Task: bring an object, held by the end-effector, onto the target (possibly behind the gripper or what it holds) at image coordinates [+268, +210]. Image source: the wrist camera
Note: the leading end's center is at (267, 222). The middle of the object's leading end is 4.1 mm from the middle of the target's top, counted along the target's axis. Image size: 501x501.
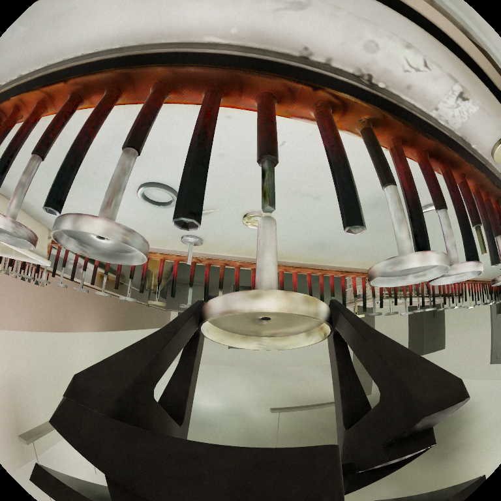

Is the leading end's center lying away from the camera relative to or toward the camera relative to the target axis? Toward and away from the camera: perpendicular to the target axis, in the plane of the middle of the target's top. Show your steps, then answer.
Leading end at (267, 222), target at (268, 210)
Gap along the axis ≈ 4.1 mm
Pushed straight on, it lands at (267, 217)
Its miss has a component of 6.4 px away from the camera
Scale that way ≈ 0.71 px/mm
Offset = 6.4 / 0.71 = 9.0 mm
Final answer: Away

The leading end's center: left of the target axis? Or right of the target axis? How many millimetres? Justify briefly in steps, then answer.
Leading end at (267, 222), target at (268, 210)
Gap along the axis ≈ 4.1 mm
Pushed straight on, it lands at (267, 217)
Its miss has a component of 1.1 px left
Scale that way ≈ 1.52 px/mm
Offset = 1.1 / 1.52 = 0.7 mm
Final answer: Left, 0.7 mm

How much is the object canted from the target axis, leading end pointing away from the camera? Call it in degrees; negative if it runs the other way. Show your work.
If it were straight, the object would be seen about 64° from end-on
It's seen about 45° from end-on
Its tail end leans 64 - 45 = 19° toward the camera, so its leading end points away from the camera
Final answer: 19
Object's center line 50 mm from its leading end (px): (266, 289)
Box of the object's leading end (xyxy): [257, 215, 276, 228]
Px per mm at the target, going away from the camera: 0.8
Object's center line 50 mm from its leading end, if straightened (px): (264, 297)
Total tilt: 19 deg
